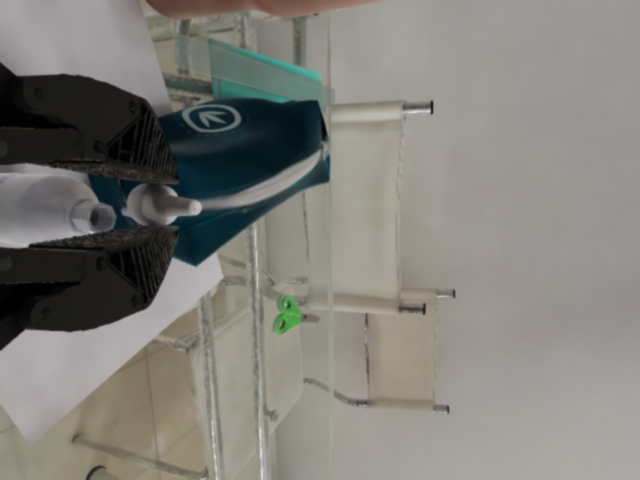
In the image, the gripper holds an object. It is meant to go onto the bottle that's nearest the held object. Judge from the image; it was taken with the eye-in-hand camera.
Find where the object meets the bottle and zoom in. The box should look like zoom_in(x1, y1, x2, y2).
zoom_in(50, 130, 240, 320)
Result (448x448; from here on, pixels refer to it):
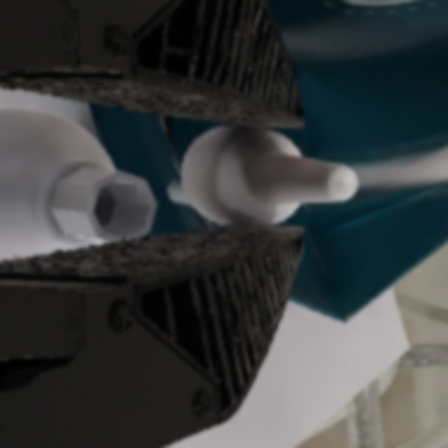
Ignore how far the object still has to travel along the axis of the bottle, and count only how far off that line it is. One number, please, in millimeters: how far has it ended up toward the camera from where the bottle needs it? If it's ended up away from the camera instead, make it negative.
-11.5 mm
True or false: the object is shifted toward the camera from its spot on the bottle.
False
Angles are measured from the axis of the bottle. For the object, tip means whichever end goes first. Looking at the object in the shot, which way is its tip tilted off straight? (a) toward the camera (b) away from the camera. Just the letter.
b
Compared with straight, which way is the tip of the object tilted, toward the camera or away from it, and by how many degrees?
Away from the camera, 13°
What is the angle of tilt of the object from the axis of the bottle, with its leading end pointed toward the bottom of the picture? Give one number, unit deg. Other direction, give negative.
0
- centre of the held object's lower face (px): [228, 175]
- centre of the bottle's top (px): [122, 208]
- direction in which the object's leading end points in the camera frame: [-0.74, -0.09, 0.66]
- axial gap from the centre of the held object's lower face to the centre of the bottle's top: 15.3 mm
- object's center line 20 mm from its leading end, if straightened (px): [300, 181]
